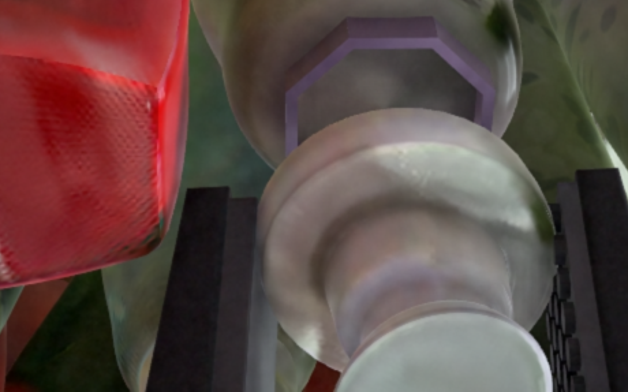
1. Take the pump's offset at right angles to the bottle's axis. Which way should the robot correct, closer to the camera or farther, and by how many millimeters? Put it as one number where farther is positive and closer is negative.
-2 mm

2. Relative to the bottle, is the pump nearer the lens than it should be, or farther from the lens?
Farther

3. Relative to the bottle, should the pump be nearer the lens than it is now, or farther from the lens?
Nearer

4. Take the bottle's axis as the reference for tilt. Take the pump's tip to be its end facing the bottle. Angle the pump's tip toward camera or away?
toward
